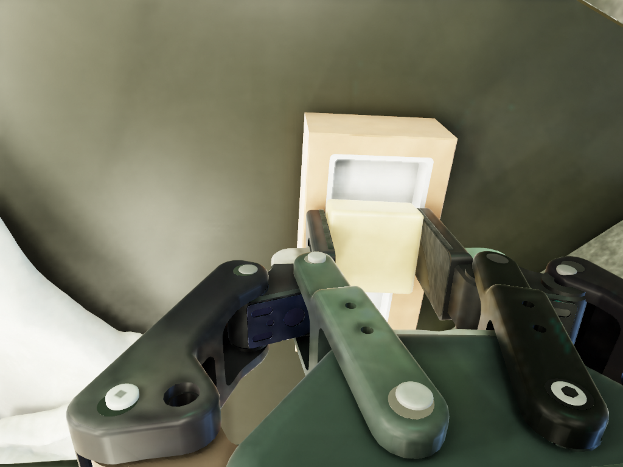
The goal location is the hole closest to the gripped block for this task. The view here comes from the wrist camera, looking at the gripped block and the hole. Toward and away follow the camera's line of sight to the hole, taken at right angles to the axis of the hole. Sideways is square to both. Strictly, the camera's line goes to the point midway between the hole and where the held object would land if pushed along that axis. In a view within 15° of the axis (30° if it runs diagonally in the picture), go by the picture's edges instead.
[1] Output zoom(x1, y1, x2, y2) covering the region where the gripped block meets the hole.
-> zoom(230, 120, 470, 360)
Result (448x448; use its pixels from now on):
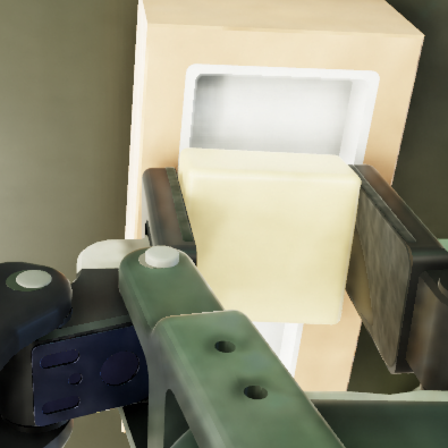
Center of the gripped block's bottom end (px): (253, 221)
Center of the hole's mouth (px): (272, 152)
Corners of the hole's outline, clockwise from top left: (195, 72), (369, 79), (342, 223), (182, 219)
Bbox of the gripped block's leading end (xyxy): [168, 145, 341, 292]
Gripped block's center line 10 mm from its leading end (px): (261, 239)
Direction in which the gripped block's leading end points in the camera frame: [-0.06, -0.34, 0.94]
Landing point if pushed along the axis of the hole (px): (250, 215)
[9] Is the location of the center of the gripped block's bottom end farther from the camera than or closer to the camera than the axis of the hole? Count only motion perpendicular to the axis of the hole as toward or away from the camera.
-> Farther
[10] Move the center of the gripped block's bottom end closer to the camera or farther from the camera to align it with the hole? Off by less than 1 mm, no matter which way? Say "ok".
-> Closer
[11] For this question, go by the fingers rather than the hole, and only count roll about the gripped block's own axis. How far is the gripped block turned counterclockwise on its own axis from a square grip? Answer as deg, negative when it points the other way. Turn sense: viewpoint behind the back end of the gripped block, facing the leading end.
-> -2
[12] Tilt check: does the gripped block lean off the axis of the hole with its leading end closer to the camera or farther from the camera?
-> Farther
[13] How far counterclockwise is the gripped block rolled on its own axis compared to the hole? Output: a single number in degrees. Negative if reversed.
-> -1
